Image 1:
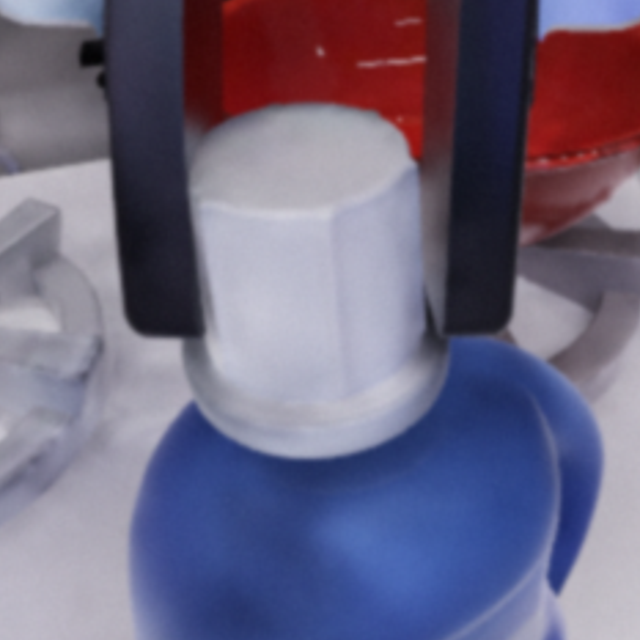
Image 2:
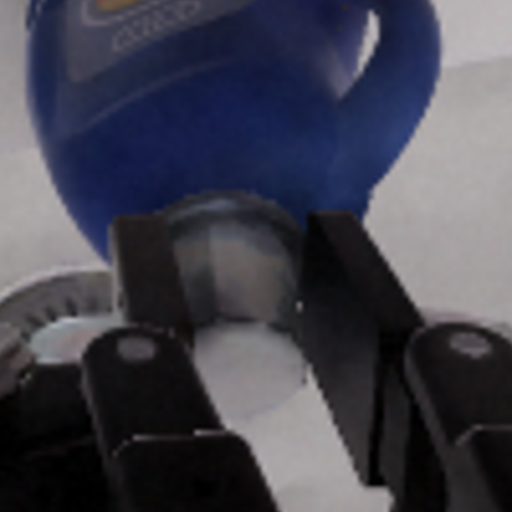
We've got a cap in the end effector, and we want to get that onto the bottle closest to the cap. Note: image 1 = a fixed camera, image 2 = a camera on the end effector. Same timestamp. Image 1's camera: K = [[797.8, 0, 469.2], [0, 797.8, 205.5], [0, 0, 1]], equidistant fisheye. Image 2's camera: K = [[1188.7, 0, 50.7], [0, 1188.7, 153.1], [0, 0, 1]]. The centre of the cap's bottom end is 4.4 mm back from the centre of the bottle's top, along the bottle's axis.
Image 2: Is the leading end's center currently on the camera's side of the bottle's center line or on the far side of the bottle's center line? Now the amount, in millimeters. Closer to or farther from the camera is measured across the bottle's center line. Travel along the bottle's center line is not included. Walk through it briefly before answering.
Image 2: leading end at (220, 257), bottle at (229, 246)
Image 1: leading end at (317, 360), bottle at (340, 400)
Let g be the gap along the axis, d the offset away from image 2's camera, and s the offset to the right in image 2
s ≈ -1.7 mm
In image 2 it looks 1.4 mm out along the axis: 0.65 g + 0.76 d + 0.01 s = 1.4
In image 1 it looks 4.2 mm out along the axis: 0.69 g - 0.72 d + 0.13 s = 4.2
Solving: g = 4.4 mm, d = -1.9 mm
=> 1.9 mm to the camera's side
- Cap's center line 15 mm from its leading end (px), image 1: (303, 237)
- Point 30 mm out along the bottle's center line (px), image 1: (326, 138)
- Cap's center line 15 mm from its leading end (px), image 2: (228, 327)
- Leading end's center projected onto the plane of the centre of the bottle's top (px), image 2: (217, 238)
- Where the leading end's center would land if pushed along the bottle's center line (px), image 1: (320, 390)
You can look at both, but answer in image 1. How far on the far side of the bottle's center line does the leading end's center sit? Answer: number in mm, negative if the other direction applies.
1.6
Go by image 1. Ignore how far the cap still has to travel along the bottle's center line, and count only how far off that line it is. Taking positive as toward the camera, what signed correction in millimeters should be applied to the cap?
+1.6 mm
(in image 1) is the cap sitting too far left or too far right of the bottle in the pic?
too far left
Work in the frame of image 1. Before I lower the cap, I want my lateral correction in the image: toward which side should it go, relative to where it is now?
The right.
